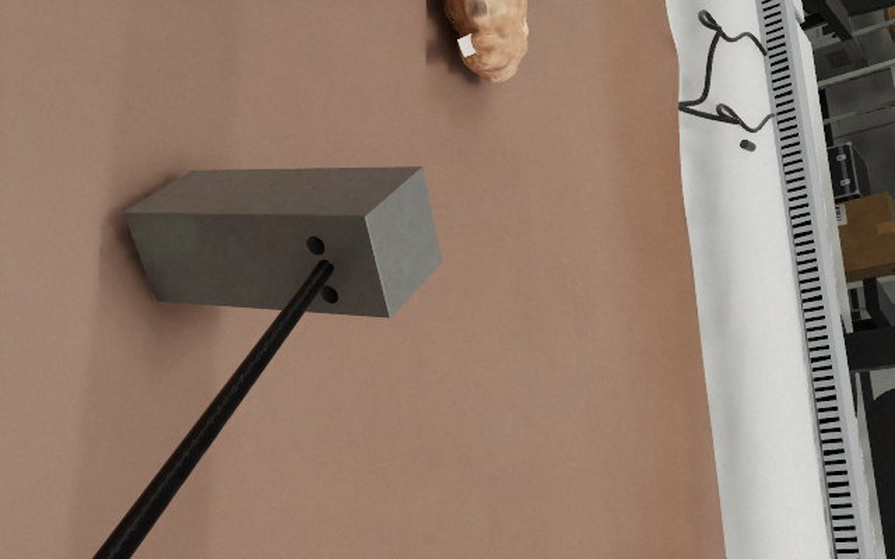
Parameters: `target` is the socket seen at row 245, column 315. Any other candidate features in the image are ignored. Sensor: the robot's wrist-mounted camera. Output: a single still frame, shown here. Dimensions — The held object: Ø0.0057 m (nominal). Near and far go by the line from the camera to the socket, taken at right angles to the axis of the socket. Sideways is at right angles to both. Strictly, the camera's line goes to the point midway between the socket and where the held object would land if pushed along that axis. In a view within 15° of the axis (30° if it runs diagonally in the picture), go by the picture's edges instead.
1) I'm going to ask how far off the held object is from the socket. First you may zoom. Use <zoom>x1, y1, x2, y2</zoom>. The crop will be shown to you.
<zoom>270, 210, 410, 350</zoom>
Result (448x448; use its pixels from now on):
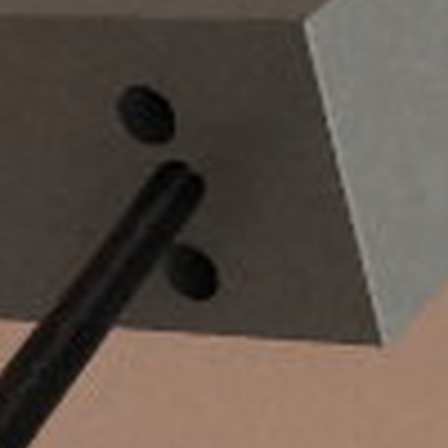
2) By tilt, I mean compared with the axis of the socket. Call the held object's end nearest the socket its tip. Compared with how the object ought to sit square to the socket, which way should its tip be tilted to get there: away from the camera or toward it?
Toward it
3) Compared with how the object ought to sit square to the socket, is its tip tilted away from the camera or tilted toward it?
Away from the camera
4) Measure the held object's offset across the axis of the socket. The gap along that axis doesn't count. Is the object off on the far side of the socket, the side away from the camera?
No
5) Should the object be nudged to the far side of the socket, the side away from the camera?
Yes
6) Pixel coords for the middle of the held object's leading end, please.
(178, 186)
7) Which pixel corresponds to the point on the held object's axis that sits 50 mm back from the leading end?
(13, 410)
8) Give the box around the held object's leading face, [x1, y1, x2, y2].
[150, 160, 205, 212]
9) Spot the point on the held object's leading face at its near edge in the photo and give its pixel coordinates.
(196, 169)
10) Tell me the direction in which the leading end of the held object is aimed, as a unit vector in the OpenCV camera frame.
[0.16, -0.40, 0.90]
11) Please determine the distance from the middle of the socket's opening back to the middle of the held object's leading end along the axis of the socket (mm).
4.9 mm
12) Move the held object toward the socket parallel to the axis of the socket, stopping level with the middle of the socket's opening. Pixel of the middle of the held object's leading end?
(203, 164)
